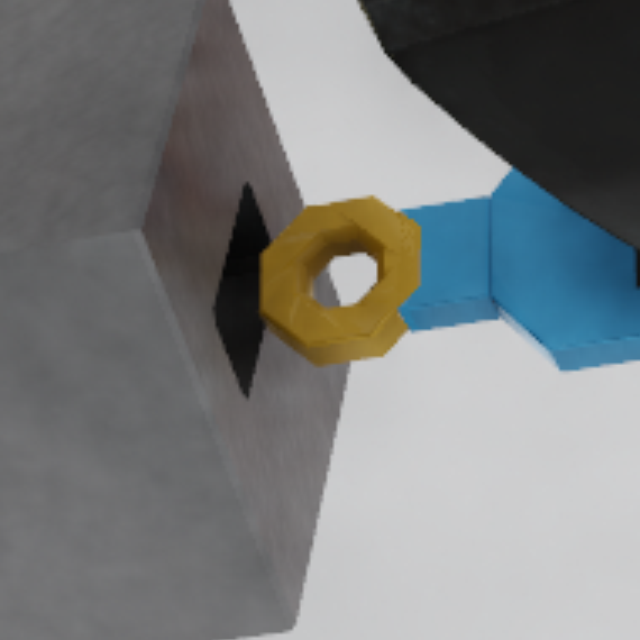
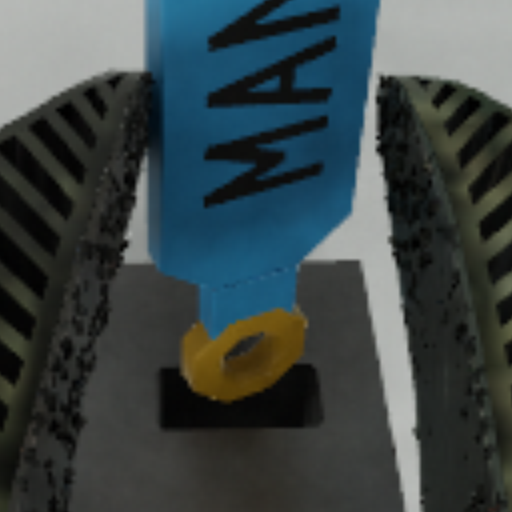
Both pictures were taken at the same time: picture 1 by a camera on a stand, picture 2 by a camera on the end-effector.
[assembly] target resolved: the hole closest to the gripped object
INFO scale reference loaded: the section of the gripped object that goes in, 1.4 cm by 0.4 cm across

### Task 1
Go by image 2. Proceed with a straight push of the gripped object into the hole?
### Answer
No. Twist the gripped object 22.2° clockwise, as seen from its rear end. Then slide it straight in.
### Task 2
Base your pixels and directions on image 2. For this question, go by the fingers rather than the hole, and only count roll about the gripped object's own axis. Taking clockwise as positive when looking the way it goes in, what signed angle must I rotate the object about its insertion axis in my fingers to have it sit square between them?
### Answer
27.8°
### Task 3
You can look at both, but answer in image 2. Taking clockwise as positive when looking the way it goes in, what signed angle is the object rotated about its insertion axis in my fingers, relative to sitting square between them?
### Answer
-27.8°
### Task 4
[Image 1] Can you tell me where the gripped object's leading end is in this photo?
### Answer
(265, 293)
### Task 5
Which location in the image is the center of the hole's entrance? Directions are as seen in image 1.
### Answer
(246, 288)
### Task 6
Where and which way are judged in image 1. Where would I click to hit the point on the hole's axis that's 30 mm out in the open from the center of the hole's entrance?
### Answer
(592, 231)
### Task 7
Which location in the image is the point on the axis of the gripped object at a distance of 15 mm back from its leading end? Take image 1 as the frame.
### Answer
(437, 265)
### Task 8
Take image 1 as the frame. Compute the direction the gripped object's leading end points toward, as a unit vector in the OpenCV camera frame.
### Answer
[-0.97, 0.15, 0.21]
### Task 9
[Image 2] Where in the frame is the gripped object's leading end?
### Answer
(241, 385)
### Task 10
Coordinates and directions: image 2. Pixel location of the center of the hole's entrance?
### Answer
(238, 396)
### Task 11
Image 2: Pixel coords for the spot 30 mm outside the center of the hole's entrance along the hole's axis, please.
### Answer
(251, 212)
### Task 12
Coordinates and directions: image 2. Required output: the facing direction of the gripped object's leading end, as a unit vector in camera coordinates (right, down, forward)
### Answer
[-0.06, 0.78, 0.63]
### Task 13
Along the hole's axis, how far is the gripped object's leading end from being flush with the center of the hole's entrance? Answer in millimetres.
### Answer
1.5 mm
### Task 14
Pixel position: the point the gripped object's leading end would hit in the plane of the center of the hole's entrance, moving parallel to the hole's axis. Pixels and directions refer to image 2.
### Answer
(241, 393)
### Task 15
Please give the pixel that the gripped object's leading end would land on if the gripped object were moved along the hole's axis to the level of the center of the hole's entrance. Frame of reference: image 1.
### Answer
(248, 296)
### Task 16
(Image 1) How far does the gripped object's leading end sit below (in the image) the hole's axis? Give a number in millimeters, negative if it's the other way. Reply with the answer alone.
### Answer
0.7
